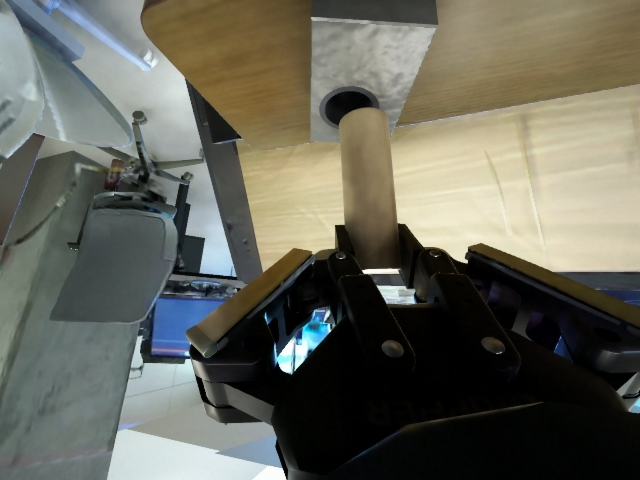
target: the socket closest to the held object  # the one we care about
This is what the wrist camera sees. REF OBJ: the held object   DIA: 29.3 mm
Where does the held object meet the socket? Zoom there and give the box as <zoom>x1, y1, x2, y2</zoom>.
<zoom>240, 50, 520, 330</zoom>
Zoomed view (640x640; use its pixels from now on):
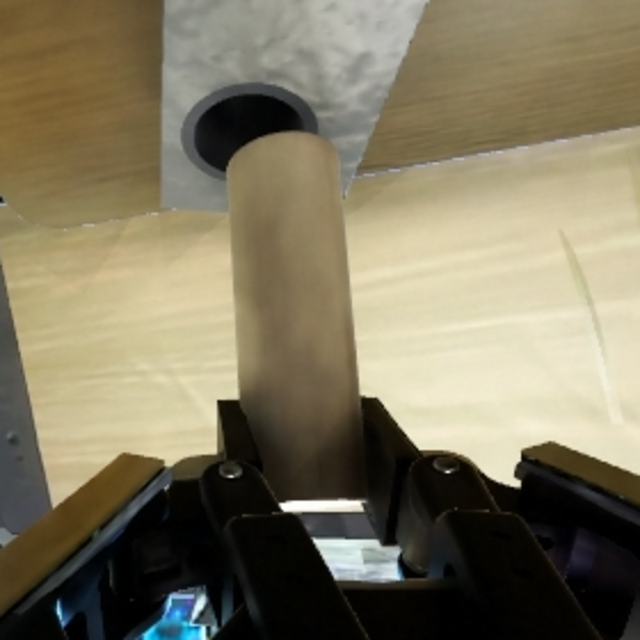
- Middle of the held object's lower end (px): (281, 165)
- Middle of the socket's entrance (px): (248, 138)
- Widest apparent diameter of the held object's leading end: 113 px
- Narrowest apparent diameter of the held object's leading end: 64 px
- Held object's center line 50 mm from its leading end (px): (294, 345)
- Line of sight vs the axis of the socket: 48°
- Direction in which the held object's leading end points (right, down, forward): [-0.04, -0.98, 0.18]
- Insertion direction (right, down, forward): [0.04, -0.96, 0.29]
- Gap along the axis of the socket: 12.8 mm
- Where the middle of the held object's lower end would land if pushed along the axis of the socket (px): (281, 125)
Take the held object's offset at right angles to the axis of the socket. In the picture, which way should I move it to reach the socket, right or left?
left
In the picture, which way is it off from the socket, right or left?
right
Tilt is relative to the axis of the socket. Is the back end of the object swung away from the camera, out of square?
Yes
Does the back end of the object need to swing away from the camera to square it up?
No
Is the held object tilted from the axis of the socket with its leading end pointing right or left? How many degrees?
Left, 4°
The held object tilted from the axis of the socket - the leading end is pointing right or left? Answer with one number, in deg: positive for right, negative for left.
-4
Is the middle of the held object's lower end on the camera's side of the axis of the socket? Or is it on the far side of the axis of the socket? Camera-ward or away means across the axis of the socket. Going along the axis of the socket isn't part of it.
Camera's side
